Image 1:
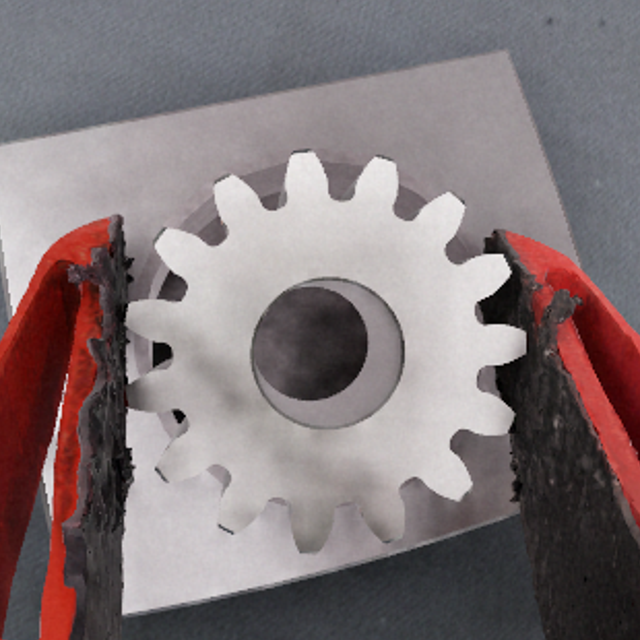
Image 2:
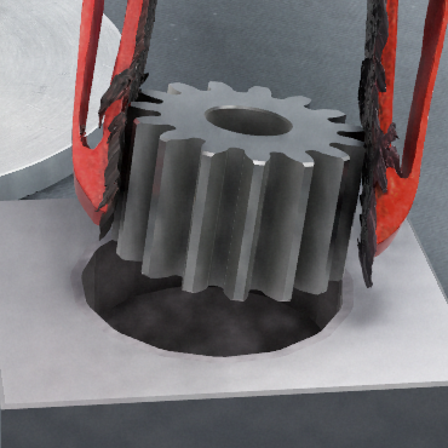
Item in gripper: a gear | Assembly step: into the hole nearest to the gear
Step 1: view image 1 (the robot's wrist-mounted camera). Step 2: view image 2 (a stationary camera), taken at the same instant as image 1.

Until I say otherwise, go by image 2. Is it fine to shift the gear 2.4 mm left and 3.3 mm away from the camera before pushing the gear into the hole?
No. That move goes the wrong way. Swing the gear's back end 5° left and 9° toward the camera, pivoting on its leading end. Move the gear 2.4 mm left and 3.3 mm toward the camera. Then guide it straight in.
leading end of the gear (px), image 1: (310, 343)
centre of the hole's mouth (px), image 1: (321, 323)
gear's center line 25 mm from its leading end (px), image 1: (328, 353)
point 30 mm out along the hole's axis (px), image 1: (369, 280)
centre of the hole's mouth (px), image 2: (212, 283)
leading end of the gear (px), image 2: (227, 254)
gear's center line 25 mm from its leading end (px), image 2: (248, 122)
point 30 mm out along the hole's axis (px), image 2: (221, 135)
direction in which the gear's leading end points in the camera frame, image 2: [-0.13, 0.90, 0.42]
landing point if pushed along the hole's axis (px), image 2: (226, 274)
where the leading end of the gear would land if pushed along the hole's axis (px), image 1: (305, 347)
